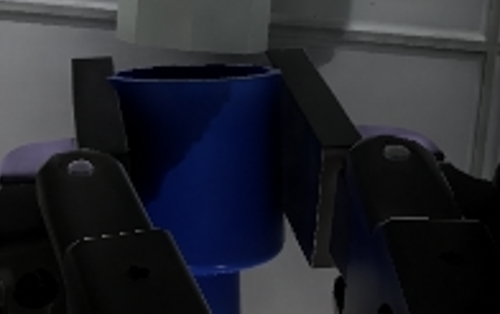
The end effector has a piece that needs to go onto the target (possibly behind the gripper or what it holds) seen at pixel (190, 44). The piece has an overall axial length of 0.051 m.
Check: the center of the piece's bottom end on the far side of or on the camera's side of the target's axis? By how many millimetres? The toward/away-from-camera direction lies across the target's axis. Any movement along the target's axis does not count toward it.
Unclear from this view: probably between 15 mm to the camera's side and 8 mm to the far side. I'd look again from closer, or from another side.
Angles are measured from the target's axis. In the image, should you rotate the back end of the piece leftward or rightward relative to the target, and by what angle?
Leftward, 7°
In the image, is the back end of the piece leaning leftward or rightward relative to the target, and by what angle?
Rightward, 7°
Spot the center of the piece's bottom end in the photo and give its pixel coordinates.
x=192, y=71
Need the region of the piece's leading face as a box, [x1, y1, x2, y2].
[104, 63, 281, 81]
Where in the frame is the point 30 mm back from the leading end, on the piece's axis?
x=198, y=244
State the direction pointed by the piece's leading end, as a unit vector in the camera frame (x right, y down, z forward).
[-0.04, -1.00, -0.08]
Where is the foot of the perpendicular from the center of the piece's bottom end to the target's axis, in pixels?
x=187, y=72
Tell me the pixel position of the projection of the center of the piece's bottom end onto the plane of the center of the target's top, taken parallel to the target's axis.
x=195, y=44
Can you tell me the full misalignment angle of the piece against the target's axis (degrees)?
7 degrees
